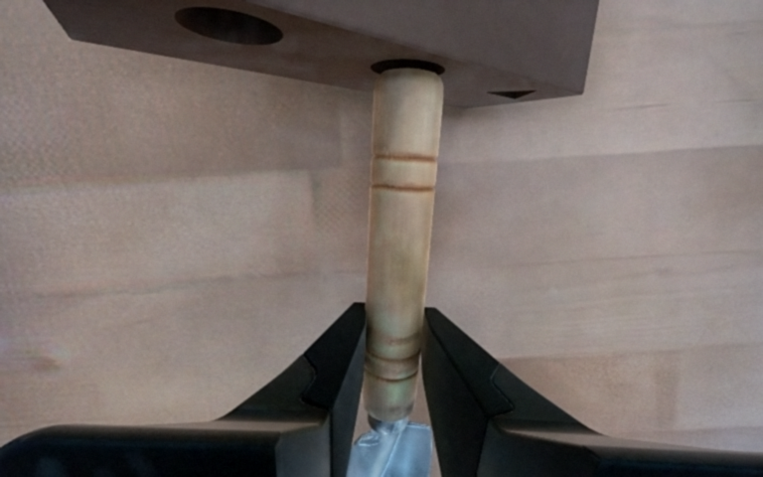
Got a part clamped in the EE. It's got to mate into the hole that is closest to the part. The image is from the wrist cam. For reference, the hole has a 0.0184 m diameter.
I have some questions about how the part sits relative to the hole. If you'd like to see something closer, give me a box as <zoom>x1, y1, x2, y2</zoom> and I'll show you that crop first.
<zoom>180, 40, 530, 390</zoom>
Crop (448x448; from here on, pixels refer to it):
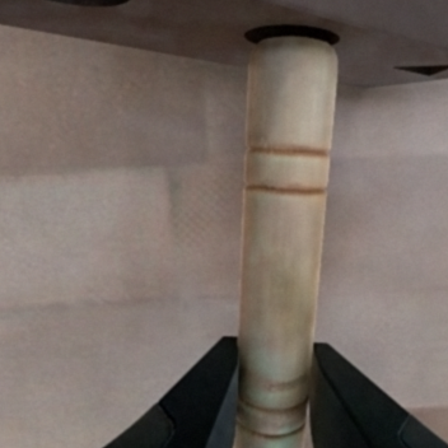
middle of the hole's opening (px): [291, 38]
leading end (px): [294, 41]
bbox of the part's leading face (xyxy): [254, 31, 334, 49]
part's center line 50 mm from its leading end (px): [280, 288]
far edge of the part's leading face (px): [293, 48]
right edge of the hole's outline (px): [340, 40]
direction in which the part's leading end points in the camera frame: [0.04, -0.97, -0.25]
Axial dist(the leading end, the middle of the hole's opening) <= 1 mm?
yes
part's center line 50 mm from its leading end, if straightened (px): [277, 291]
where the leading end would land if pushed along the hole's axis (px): [294, 38]
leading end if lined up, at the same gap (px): [291, 40]
